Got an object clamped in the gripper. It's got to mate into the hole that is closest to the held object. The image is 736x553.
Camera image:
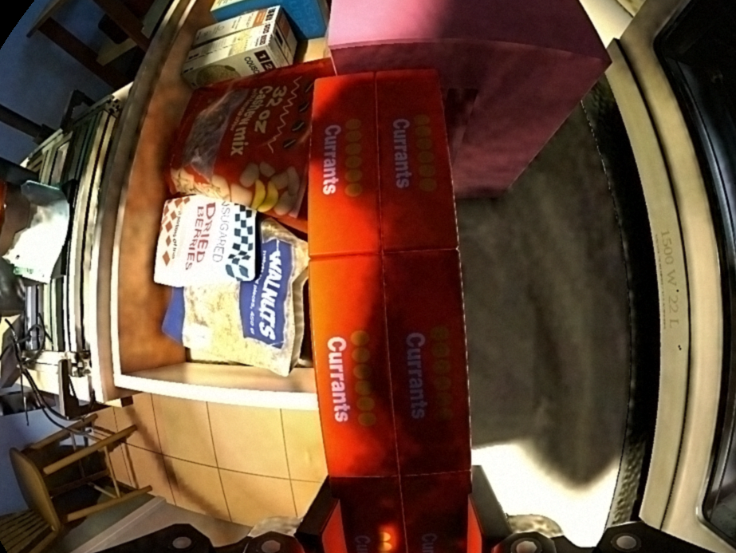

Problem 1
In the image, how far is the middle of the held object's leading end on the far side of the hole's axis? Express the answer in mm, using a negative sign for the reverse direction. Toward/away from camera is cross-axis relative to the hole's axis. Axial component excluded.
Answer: -13.6
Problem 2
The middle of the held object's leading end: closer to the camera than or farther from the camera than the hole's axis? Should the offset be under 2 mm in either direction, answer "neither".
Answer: Closer
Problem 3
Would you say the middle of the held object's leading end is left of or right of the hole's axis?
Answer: Left
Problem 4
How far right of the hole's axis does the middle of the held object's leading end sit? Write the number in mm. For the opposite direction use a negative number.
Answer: -13.6
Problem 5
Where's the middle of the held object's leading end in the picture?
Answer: (383, 134)
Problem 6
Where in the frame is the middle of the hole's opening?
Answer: (418, 143)
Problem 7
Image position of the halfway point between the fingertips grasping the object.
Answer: (405, 492)
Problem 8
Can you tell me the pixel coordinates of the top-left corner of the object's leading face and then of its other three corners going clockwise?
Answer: (314, 77), (437, 67), (424, 171), (352, 177)
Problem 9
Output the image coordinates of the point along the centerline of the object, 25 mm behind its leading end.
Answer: (386, 193)
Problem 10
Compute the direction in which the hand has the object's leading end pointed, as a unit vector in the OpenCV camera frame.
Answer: [-0.06, -1.00, 0.06]
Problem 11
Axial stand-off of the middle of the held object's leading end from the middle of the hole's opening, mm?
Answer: 2.2 mm
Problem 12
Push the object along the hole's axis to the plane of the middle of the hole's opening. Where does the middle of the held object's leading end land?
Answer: (383, 129)
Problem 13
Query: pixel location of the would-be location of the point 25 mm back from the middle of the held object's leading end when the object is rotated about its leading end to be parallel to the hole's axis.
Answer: (386, 193)
